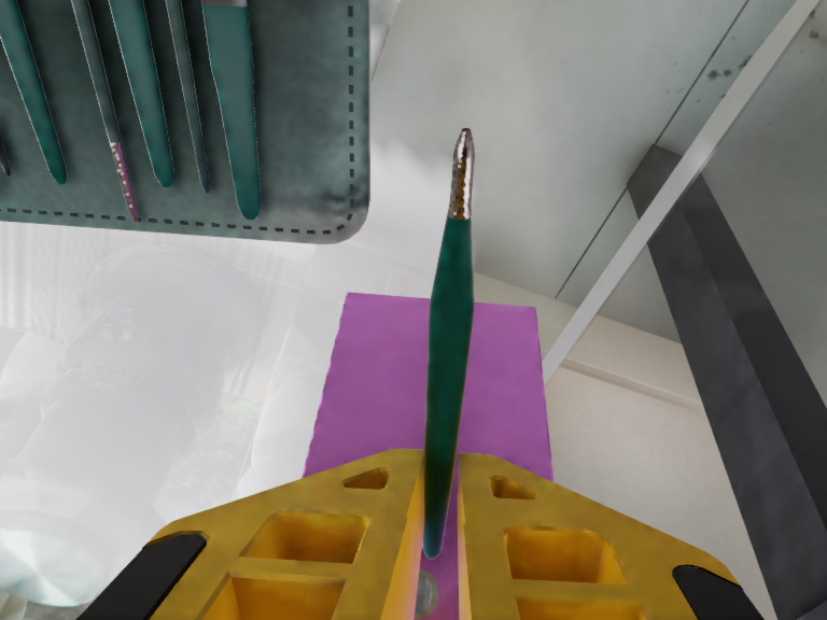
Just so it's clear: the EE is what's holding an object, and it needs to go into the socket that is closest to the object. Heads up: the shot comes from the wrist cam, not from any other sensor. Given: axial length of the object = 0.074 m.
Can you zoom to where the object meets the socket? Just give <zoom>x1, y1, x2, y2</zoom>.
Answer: <zoom>290, 400, 510, 620</zoom>
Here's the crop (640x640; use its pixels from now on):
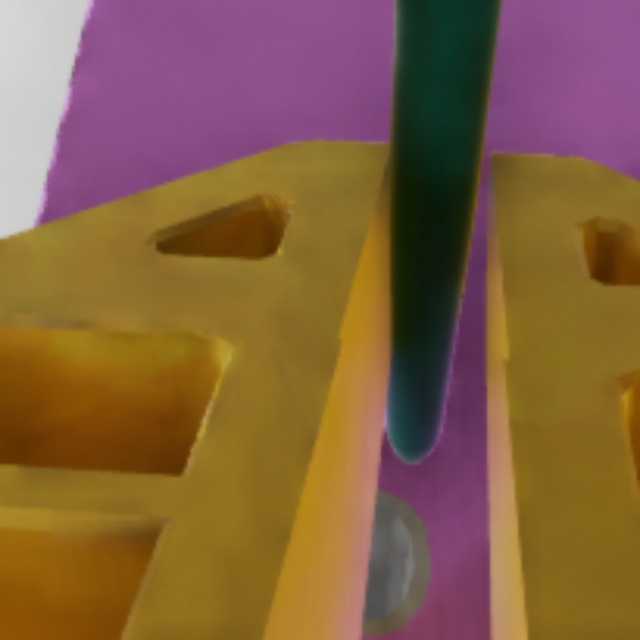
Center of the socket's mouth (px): [336, 556]
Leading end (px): [411, 452]
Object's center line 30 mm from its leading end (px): [440, 107]
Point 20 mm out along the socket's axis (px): [350, 354]
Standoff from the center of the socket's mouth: 8 mm
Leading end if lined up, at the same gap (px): [341, 479]
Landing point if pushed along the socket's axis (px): [403, 529]
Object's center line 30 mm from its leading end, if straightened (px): [451, 94]
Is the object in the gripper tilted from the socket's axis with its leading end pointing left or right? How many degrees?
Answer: Right, 1°
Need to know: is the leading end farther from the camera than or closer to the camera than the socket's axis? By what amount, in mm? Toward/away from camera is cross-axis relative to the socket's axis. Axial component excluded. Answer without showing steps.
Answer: Farther, 2 mm
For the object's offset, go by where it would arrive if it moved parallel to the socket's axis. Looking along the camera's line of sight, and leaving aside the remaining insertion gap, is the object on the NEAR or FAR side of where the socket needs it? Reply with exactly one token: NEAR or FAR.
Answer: FAR
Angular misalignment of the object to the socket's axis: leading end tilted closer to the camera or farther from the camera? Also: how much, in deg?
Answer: Farther, 2°
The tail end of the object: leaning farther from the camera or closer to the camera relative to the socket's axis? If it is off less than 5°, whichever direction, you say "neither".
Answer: neither
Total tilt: 2°
